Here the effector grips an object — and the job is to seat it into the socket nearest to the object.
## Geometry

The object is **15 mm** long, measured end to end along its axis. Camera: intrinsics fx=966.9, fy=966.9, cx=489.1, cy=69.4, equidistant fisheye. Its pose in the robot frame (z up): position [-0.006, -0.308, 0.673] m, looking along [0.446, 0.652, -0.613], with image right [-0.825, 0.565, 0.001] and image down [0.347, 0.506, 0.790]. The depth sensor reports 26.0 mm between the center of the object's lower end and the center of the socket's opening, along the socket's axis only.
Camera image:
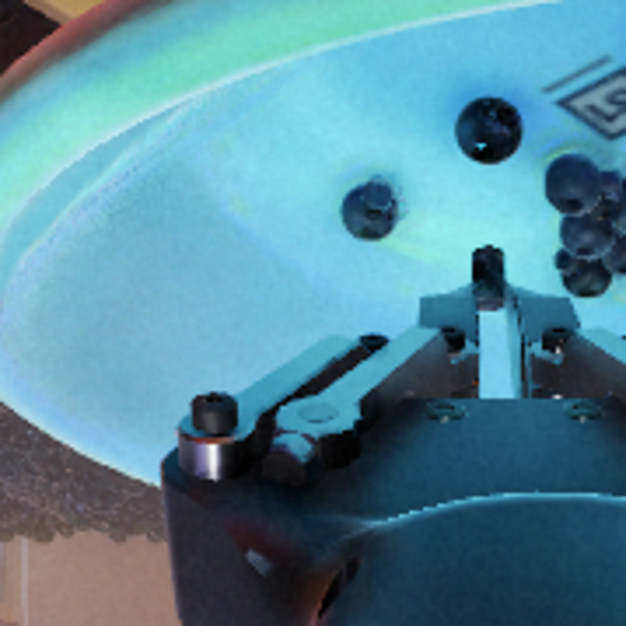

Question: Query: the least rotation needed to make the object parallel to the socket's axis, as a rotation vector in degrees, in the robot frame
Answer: [1, 0, 0]

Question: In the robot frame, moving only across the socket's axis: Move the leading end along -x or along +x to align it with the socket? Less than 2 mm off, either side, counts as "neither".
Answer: neither
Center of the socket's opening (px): x=489, y=153
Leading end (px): x=488, y=246
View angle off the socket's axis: 57°
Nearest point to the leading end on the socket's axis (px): x=489, y=243
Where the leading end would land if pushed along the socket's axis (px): x=488, y=156
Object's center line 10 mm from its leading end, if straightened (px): x=488, y=283
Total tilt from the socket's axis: 1°
